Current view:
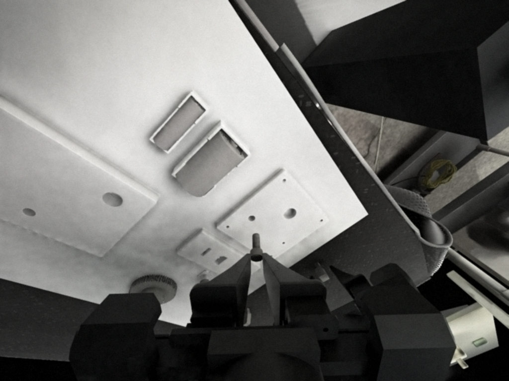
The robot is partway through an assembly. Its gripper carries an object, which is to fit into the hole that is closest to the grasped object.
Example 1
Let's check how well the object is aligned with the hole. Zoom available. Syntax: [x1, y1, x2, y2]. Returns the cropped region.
[200, 180, 300, 280]
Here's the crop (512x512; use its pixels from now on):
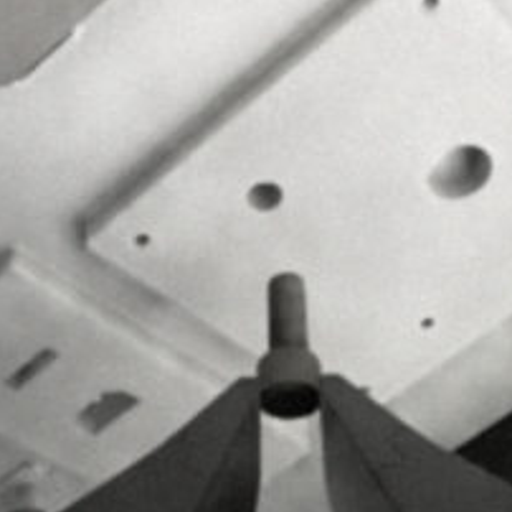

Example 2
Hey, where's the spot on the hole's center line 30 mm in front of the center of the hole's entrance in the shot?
[286, 286]

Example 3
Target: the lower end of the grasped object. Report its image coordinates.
[286, 284]

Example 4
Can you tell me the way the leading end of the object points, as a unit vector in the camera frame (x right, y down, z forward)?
[-0.02, -0.58, 0.81]

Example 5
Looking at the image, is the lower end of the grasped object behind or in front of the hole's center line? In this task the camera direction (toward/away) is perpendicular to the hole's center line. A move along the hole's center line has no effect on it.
in front

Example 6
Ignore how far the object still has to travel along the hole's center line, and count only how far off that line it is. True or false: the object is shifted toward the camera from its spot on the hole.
True

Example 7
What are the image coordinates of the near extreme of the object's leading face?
[283, 272]

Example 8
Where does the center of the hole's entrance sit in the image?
[264, 197]

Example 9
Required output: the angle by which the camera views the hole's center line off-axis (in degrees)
41

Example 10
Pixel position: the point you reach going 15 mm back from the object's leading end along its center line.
[288, 343]

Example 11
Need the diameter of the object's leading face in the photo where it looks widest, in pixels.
38

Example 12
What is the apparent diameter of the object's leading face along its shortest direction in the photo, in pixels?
25

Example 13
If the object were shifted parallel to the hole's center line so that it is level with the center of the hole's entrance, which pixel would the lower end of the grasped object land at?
[263, 192]

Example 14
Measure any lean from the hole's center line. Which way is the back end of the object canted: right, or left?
It's canted left.

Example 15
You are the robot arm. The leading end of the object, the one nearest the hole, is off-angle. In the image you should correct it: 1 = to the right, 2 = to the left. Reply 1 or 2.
2

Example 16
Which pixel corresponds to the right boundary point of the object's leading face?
[305, 282]

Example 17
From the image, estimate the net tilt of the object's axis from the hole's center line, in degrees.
10
